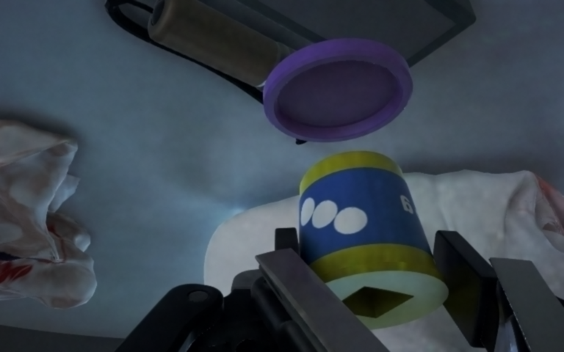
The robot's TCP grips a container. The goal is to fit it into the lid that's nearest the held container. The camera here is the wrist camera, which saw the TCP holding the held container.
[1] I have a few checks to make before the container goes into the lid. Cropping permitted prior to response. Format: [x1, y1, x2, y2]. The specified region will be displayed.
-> [200, 2, 550, 352]
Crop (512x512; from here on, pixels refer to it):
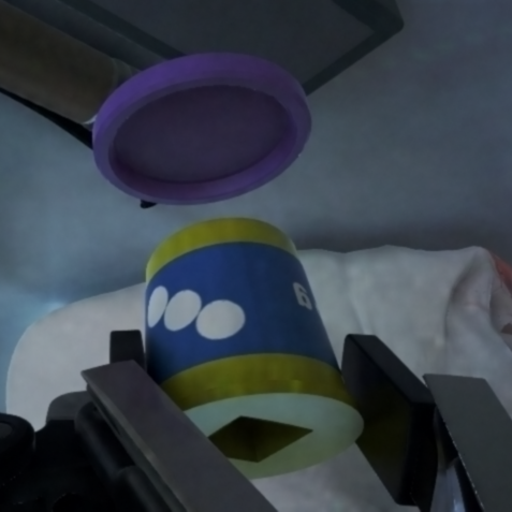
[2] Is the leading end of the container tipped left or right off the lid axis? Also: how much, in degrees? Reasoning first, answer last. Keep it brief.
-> Leading end at (220, 263)
30 mm back along its center line: (237, 369)
If it were straight, that would be at (235, 376)
The difference has a component of 2.8 px right
At about 4.36 px/mm, that's 2.8 / 4.36 = 0.6 mm
Its tail end leans asin(0.6 / 30) = 1° that way, so its leading end points left
Answer: Left, 1 deg
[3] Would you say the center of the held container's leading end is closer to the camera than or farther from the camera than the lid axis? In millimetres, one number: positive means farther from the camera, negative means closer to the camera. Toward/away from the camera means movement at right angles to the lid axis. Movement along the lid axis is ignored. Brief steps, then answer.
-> Leading end at (220, 263), lid at (201, 148)
Gap along the axis ≈ 18.4 mm
Pushed straight in, it lands at (211, 202)
Its miss has a component of 54.4 px farther from the camera
Scale that way ≈ 2.22 px/mm
Offset = 54.4 / 2.22 = 24.5 mm
Answer: 24.5
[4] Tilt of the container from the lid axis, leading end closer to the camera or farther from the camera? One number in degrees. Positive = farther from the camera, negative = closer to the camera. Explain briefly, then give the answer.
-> If it were straight, the container would be seen about 63° from end-on
It's seen about 55° from end-on
Its tail end leans 63 - 55 = 8° closer to the camera, so its leading end points farther from the camera
Answer: 8
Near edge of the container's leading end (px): (213, 216)
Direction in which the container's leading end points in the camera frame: [-0.05, -0.80, 0.60]
